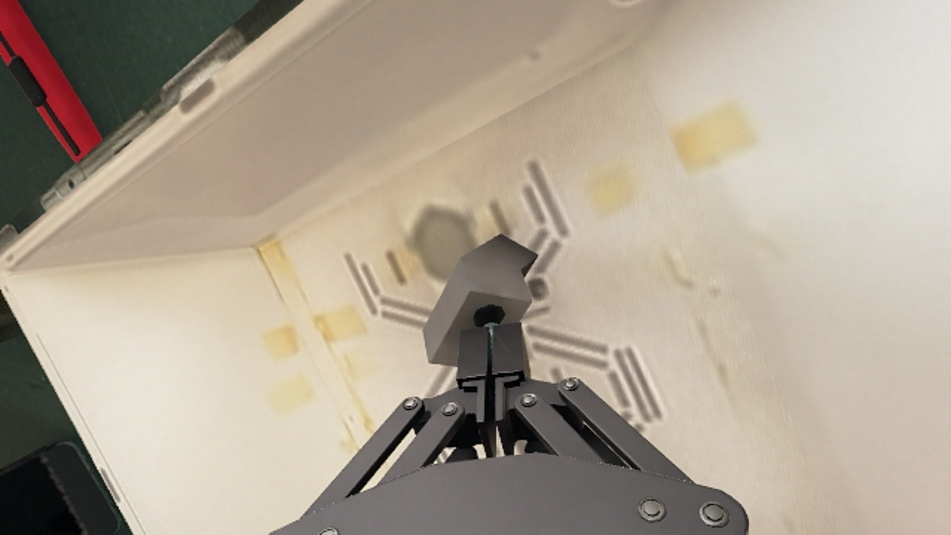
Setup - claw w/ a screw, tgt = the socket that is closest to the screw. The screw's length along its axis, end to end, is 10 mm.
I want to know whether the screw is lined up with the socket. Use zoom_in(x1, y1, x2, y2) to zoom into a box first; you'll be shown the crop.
zoom_in(400, 250, 550, 400)
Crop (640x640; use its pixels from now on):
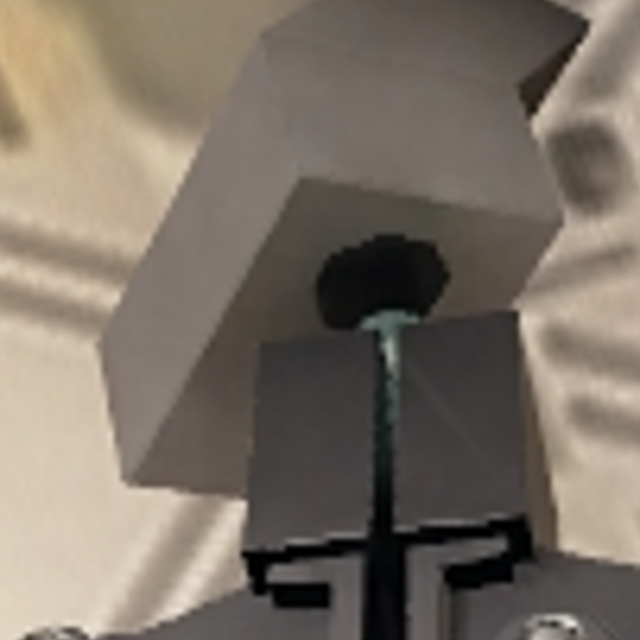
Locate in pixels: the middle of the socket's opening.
[379, 286]
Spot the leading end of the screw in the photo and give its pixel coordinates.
[388, 328]
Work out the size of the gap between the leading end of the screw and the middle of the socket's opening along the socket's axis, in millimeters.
1.0 mm
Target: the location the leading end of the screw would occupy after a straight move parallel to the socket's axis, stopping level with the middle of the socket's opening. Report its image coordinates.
[385, 316]
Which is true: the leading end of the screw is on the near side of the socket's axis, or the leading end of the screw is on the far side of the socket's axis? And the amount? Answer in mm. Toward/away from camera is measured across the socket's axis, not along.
far side, 3.1 mm
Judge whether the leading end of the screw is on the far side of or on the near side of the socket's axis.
far side
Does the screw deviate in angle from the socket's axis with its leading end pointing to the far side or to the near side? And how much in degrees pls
Hard to tell from this view: probably between 24° to the near side and 6° to the far side. A closer look or another angle would help.
